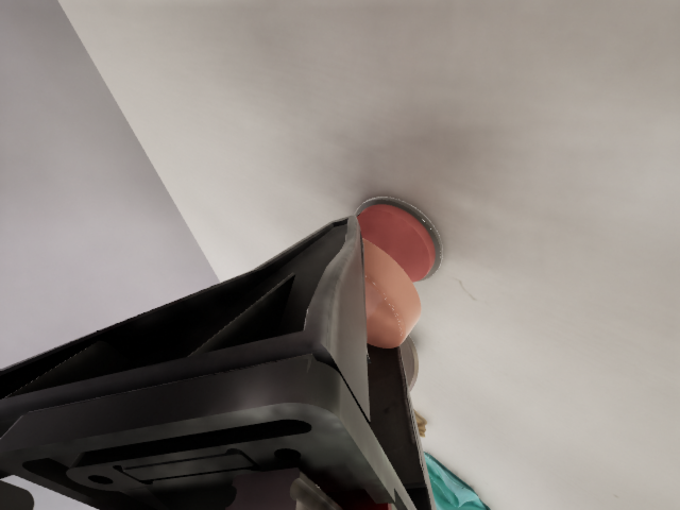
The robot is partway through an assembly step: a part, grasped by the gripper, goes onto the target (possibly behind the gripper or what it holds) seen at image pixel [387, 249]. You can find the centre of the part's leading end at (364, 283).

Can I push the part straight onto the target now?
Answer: No. Move the part 2.7 mm to the left and 7.6 mm further from the camera. Then push it straight on.
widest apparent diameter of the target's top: 91 px
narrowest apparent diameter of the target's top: 58 px
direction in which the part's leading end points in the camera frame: [0.62, -0.60, 0.51]
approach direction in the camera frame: [0.61, -0.60, 0.52]
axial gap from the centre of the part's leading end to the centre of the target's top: 29.8 mm
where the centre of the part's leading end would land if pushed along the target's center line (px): (397, 245)
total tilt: 1°
